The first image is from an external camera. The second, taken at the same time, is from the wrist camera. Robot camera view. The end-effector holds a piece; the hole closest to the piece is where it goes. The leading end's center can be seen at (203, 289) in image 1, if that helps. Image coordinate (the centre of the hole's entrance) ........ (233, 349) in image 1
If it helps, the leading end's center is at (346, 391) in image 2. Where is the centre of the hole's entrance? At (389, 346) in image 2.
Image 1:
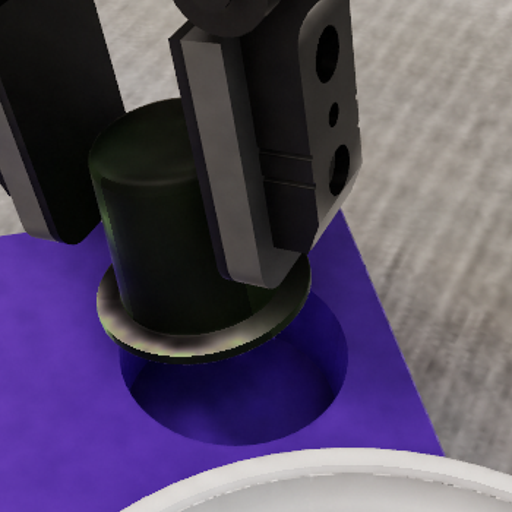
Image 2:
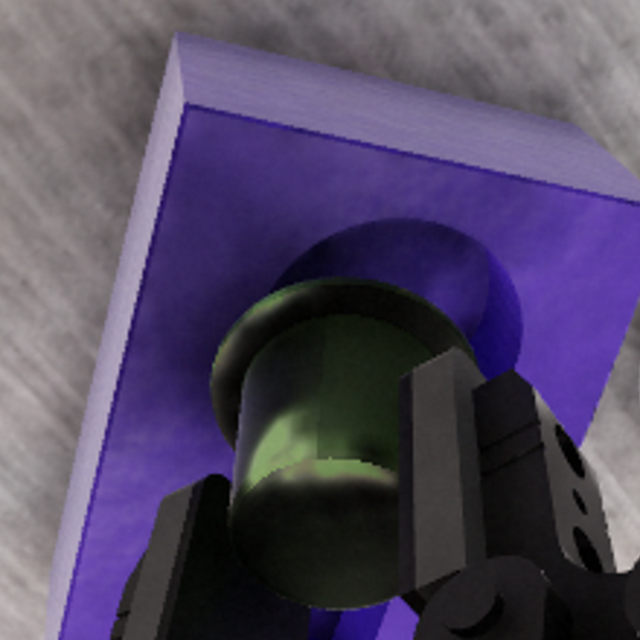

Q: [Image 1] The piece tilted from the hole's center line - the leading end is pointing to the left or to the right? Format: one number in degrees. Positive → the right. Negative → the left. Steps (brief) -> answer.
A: Leading end at (203, 289)
20 mm back along its center line: (179, 185)
If it were straight, that would be at (203, 195)
The difference has a component of 24.4 px to the left
At about 6.92 px/mm, that's 24.4 / 6.92 = 3.5 mm
Its back end leans asin(3.5 / 20) = 10° that way, so its leading end points to the right
=> 10

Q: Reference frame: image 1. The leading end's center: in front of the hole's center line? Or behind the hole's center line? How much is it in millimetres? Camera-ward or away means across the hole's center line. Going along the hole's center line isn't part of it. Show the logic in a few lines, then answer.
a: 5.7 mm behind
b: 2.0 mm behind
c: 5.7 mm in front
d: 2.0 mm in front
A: Image 1: leading end at (203, 289), hole at (233, 349)
Image 2: leading end at (346, 391), hole at (389, 346)
Let g be the gap along the axis, d the offset away from image 1's camera, and s the offset to the right in image 1
s ≈ -4.8 mm
In image 1 it looks 9.4 mm out along the axis: 0.62 g + 0.78 d + 0.02 s = 9.4
In image 2 it looks 3.1 mm out along the axis: 0.5 g - 0.66 d - 0.57 s = 3.1
Solving: g = 8.2 mm, d = 5.7 mm
=> a

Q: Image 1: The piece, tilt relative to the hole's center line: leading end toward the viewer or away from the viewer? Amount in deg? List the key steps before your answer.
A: If it were straight, the piece would be seen about 42° from end-on
It's seen about 50° from end-on
Its back end leans 50 - 42 = 8° away from the viewer, so its leading end points toward the viewer
=> 8 deg toward

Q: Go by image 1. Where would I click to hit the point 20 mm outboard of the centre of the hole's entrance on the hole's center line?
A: (235, 263)

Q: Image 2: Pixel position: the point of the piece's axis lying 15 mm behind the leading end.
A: (341, 464)

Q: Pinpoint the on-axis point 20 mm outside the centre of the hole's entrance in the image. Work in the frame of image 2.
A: (422, 423)

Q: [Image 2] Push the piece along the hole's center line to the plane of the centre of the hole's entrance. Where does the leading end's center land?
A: (336, 361)

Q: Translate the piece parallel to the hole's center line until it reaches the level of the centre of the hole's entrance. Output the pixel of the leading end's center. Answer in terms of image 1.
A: (204, 322)
